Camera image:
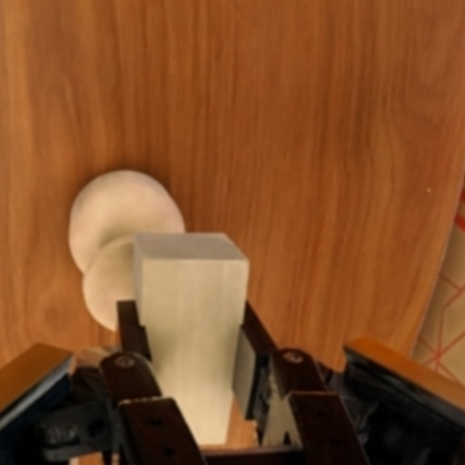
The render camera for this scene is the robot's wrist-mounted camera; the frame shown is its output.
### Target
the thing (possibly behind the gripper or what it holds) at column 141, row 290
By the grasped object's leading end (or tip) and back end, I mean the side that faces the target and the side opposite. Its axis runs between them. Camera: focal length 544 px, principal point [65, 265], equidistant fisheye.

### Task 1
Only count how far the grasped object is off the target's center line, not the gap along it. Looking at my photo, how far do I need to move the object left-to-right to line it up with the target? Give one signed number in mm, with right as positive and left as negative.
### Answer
-8.2 mm

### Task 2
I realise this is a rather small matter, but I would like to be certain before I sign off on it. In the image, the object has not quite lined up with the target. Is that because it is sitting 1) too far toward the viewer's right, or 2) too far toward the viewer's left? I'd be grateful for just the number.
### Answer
1

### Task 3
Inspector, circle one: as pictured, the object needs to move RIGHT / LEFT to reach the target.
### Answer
Left

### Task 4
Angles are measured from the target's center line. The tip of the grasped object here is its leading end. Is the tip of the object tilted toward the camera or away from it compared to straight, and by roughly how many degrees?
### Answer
Away from the camera, 13°

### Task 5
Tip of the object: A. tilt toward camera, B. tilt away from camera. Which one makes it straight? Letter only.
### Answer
A

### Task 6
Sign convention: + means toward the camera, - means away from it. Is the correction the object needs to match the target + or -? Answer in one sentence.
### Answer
The correction is +.

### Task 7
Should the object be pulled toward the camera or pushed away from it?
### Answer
pulled
